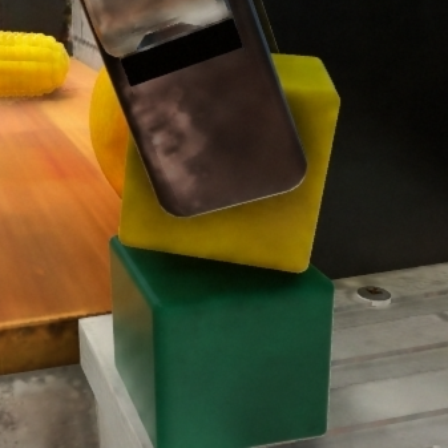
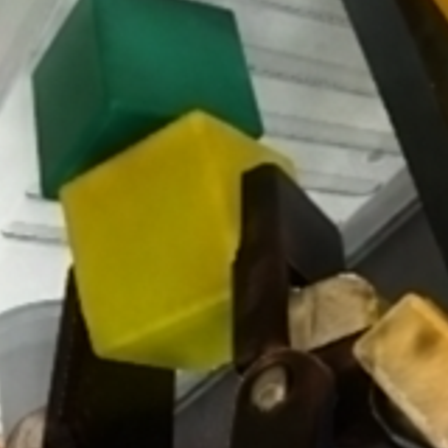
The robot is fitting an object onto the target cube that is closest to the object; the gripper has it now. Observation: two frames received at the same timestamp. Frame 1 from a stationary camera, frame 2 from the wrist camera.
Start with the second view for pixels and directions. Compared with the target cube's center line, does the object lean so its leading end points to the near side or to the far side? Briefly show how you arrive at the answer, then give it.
If it were straight, the object would be seen about 58° from end-on
It's seen about 64° from end-on
Its rear end leans 64 - 58 = 6° to the far side, so its leading end points to the near side
Answer: near side

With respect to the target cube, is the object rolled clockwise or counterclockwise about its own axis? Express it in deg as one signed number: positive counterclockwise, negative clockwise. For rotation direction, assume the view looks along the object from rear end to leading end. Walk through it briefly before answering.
Across its leading end, its midline runs from (111, 207) to (249, 132)
Matched to the target cube, that would run from (138, 212) to (223, 125)
So it's rolled about 24° clockwise
Answer: -24

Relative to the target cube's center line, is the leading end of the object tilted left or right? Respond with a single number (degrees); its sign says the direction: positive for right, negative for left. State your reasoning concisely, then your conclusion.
Leading end at (178, 171)
20 mm back along its center line: (207, 282)
If it were straight, that would be at (200, 278)
The difference has a component of 6.1 px right
At about 6.44 px/mm, that's 6.1 / 6.44 = 0.9 mm
Its rear end leans asin(0.9 / 20) = 3° that way, so its leading end points left
Answer: -3

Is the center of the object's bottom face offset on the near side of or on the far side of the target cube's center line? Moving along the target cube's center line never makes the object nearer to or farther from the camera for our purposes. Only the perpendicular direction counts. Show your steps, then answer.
The second view: leading end at (178, 171), target cube at (152, 171)
The first view: leading end at (212, 226), target cube at (212, 253)
Let g be the gap along the axis, d the offset away from the second view's camera, and s the offset to the right in the second view
s ≈ 4.1 mm
In the second view it looks 0.9 mm out along the axis: 0.85 g + 0.53 d - 0.01 s = 0.9
In the first view it looks -0.1 mm across the axis (right is positive): 0.83 d + 0.56 s = -0.1
Solving: g = 2.9 mm, d = -2.9 mm
Answer: near side
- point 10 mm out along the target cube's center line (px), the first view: (213, 198)
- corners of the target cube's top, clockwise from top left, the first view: (107, 230), (256, 214), (339, 281), (156, 303)
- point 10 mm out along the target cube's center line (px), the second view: (162, 221)
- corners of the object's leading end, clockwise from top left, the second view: (53, 186), (197, 104), (295, 156), (162, 226)
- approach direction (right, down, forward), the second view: [-0.20, -0.75, 0.62]
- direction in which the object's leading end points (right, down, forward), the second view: [-0.25, -0.80, 0.54]
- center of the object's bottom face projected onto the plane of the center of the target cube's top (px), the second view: (175, 157)
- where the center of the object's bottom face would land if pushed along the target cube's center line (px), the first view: (211, 241)
